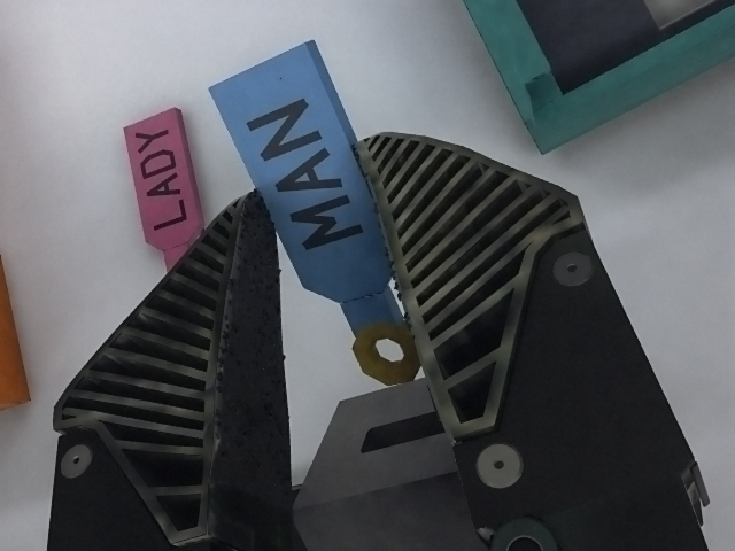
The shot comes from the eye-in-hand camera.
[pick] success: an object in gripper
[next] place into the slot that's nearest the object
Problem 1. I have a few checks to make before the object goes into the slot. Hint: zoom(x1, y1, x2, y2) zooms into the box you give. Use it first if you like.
zoom(170, 140, 550, 520)
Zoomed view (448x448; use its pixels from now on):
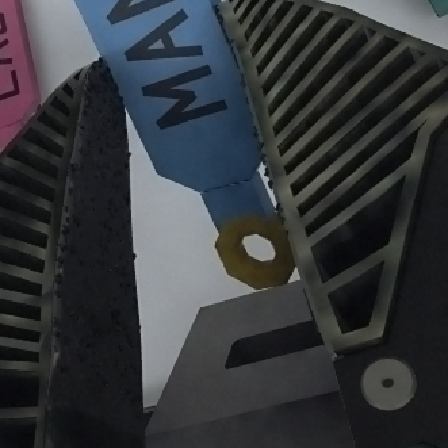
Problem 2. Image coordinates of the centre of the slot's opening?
(279, 342)
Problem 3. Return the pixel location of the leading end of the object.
(274, 282)
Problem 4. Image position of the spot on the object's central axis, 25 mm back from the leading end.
(216, 154)
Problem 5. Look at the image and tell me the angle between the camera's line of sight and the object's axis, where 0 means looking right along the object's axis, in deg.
65.7
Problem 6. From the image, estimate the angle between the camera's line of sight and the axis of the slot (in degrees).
63.1
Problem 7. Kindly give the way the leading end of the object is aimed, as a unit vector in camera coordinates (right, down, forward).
[0.39, 0.88, 0.28]
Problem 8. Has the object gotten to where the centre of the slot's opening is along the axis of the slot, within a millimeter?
No
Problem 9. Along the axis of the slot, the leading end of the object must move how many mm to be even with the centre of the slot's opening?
10.4 mm
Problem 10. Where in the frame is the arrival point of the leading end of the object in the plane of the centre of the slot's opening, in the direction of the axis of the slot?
(296, 332)
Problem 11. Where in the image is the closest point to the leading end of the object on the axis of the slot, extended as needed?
(256, 291)
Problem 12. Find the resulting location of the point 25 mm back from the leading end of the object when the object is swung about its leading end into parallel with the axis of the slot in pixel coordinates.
(217, 153)
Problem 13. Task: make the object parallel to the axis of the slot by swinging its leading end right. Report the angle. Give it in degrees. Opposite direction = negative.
-0.7
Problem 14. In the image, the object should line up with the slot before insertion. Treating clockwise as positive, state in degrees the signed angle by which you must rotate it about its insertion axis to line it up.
-9.8°
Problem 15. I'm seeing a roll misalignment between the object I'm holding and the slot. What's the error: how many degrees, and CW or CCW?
9.8° CW
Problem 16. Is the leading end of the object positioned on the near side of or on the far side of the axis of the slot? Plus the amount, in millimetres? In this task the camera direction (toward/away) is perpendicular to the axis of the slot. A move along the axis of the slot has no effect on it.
0.4 mm to the far side
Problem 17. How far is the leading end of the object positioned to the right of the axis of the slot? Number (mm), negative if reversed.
3.5
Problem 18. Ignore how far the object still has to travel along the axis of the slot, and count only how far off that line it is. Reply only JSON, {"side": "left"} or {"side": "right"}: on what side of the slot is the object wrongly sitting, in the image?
{"side": "right"}
